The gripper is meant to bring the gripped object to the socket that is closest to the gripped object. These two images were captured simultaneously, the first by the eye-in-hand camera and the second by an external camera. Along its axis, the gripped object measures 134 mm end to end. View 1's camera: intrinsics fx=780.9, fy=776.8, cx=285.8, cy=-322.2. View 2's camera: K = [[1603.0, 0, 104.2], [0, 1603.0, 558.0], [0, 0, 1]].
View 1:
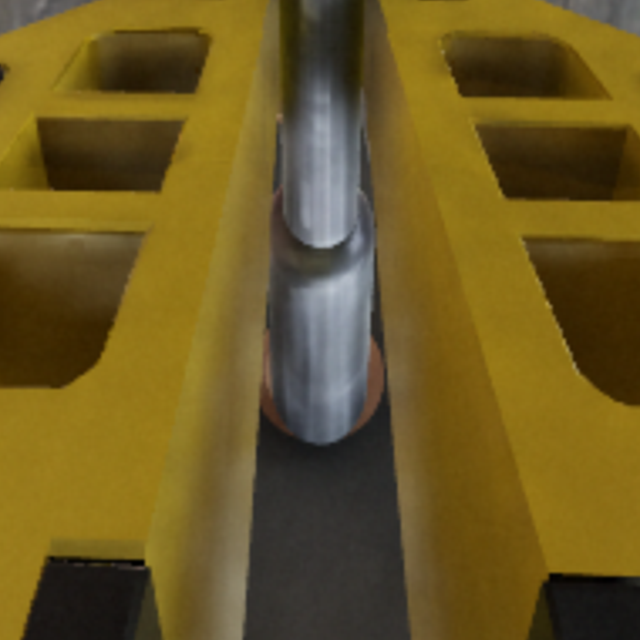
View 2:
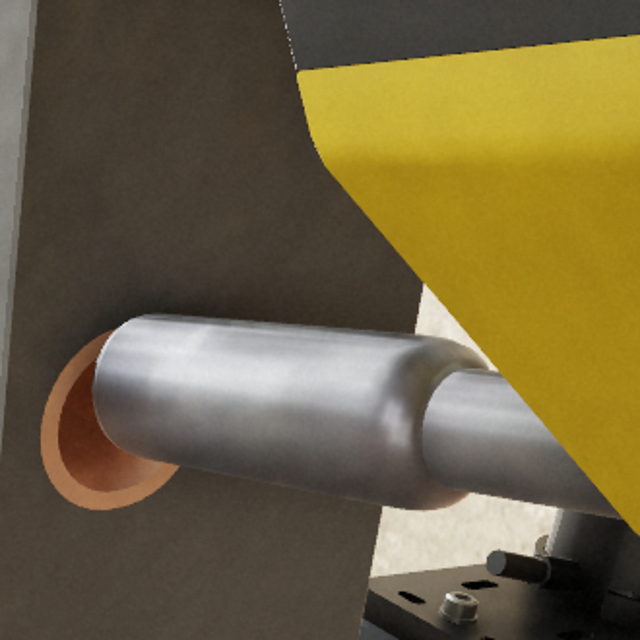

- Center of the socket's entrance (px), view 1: (318, 369)
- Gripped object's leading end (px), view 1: (319, 386)
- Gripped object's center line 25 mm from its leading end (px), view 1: (316, 280)
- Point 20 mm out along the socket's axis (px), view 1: (317, 257)
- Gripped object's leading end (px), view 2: (144, 385)
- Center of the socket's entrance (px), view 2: (125, 418)
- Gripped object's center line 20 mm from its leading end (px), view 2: (290, 404)
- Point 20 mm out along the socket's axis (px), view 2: (256, 489)
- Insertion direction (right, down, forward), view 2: [-0.58, -0.38, 0.73]
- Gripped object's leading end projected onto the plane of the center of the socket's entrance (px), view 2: (131, 378)
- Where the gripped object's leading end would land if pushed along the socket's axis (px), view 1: (319, 398)

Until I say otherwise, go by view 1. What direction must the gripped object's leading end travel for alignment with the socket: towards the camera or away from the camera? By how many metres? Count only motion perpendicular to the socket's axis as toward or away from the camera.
0.0041 m away

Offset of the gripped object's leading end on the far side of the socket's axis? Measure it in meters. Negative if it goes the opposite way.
-0.0041

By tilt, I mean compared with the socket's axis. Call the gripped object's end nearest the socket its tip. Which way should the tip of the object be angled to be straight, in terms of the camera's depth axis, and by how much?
Toward the camera, 13°

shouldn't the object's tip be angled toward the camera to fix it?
yes
